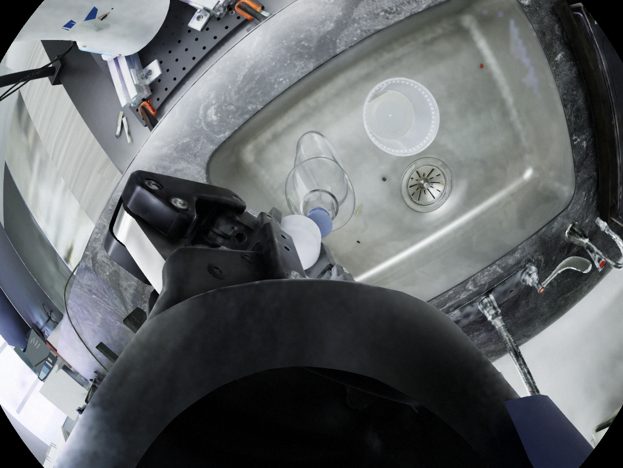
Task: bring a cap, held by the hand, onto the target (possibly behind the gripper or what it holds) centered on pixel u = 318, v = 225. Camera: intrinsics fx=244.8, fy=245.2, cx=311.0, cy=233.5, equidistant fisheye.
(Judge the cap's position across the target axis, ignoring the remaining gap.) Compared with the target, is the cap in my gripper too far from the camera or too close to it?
It's too far from the camera.
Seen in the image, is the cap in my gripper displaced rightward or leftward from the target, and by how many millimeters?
Leftward, 13.2 mm
